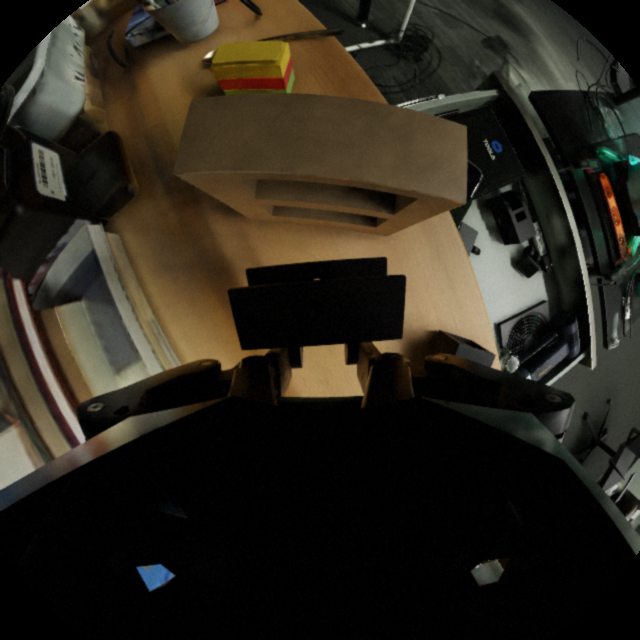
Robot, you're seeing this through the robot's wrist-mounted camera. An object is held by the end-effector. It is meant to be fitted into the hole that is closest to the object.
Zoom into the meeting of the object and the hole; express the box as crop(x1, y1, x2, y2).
crop(70, 80, 440, 450)
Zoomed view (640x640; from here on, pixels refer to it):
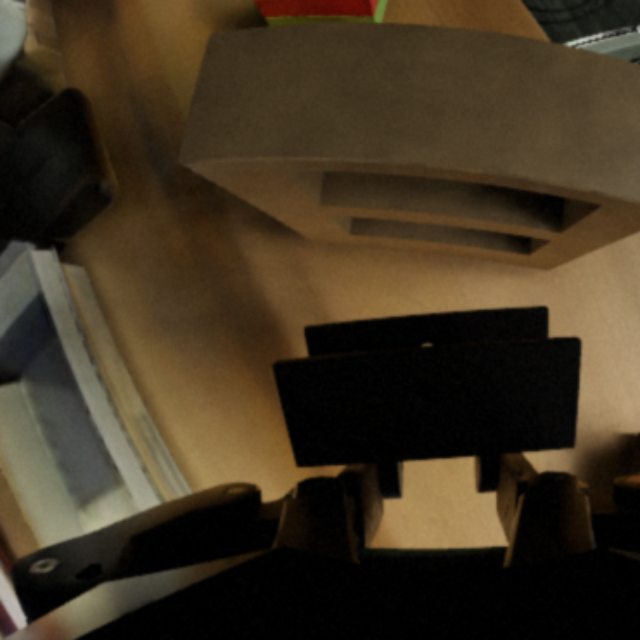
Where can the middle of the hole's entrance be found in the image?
[440, 199]
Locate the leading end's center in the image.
[424, 329]
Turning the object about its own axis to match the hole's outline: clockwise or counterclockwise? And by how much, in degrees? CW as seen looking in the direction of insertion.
1° counterclockwise
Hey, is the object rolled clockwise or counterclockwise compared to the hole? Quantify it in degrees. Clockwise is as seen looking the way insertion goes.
1° clockwise
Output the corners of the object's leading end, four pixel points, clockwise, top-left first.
[305, 325], [546, 305], [581, 339], [269, 365]
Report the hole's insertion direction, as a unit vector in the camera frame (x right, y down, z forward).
[0.12, -0.97, -0.20]
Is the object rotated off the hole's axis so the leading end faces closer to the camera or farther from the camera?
closer
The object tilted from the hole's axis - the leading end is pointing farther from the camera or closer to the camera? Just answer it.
closer
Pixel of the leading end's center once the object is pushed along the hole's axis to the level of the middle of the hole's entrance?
[440, 196]
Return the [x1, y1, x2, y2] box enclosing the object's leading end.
[269, 305, 581, 365]
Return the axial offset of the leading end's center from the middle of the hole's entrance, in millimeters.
37.0
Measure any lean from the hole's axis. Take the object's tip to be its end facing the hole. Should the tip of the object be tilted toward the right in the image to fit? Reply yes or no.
yes
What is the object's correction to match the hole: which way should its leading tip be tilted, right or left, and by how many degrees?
Right, 11 degrees
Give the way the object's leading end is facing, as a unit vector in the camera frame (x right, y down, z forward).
[-0.08, -0.89, -0.44]
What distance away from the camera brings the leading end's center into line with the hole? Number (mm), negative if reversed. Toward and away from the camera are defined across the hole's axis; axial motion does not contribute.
2.8
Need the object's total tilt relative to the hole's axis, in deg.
19
